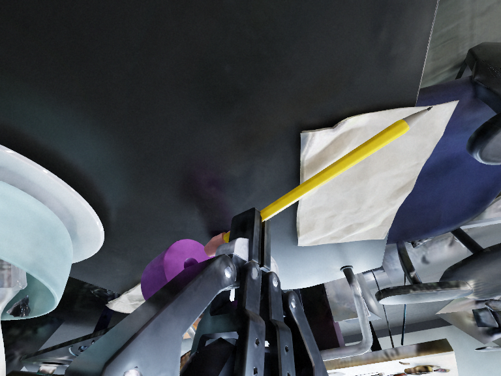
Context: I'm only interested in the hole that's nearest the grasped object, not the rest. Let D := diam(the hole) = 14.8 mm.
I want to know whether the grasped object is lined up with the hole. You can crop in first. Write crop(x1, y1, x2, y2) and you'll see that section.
crop(150, 210, 250, 310)
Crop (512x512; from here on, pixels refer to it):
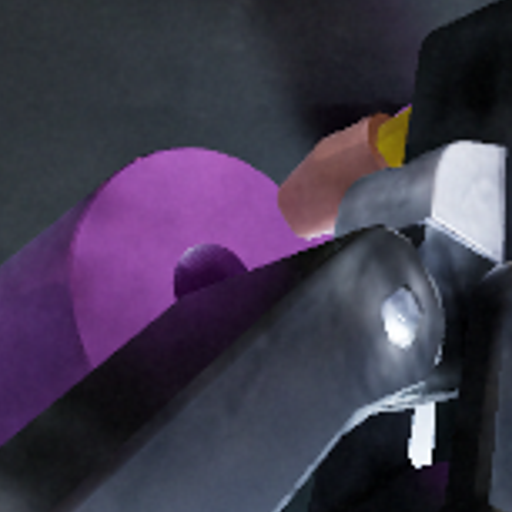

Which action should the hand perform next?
Tilt the grasped object's back end 7° towards the camera, pivoting on its leading end. Move the grasped object 2.8 mm down in the image. Then slide it straight in.
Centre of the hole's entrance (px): [214, 288]
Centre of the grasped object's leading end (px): [289, 216]
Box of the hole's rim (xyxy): [173, 243, 253, 334]
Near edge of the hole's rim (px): [180, 311]
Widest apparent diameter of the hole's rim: 93 px
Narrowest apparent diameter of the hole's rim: 77 px
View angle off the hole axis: 38°
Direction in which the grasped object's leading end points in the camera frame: [-0.76, 0.55, 0.36]
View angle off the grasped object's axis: 50°
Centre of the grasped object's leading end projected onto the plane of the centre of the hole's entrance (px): [203, 274]
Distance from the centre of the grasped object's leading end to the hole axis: 2.8 mm
